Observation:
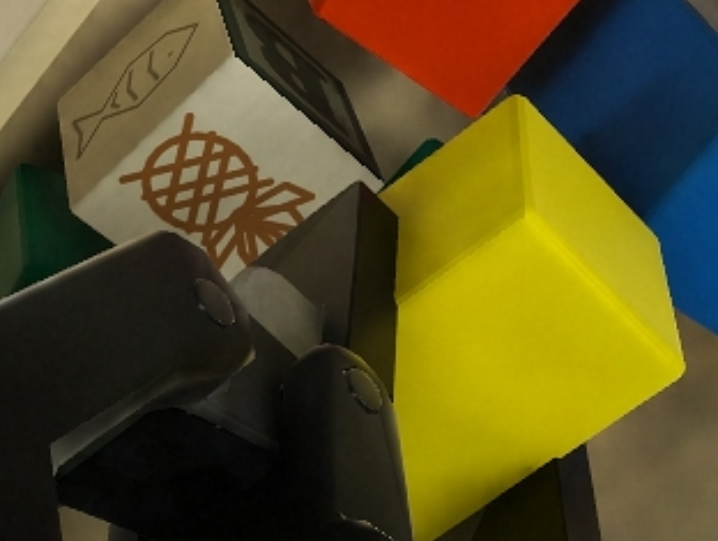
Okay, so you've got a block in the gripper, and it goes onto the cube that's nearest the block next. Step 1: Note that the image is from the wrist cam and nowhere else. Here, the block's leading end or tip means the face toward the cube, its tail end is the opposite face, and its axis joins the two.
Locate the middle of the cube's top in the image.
(232, 198)
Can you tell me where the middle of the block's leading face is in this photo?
(405, 303)
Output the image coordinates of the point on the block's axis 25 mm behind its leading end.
(404, 427)
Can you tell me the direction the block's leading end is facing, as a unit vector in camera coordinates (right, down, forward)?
[-0.06, -0.45, 0.89]
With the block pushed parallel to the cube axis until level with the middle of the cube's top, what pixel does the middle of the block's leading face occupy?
(363, 204)
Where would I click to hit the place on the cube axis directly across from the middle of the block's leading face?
(263, 299)
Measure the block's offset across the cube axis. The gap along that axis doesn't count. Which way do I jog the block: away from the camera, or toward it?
toward
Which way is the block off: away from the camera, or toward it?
away
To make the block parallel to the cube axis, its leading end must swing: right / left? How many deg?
left, 13 degrees
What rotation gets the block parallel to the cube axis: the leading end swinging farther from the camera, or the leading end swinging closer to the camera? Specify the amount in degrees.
closer, 6 degrees
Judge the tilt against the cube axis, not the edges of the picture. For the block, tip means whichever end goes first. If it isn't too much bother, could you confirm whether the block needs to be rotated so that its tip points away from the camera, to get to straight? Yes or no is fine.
No
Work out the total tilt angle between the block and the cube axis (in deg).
14 degrees
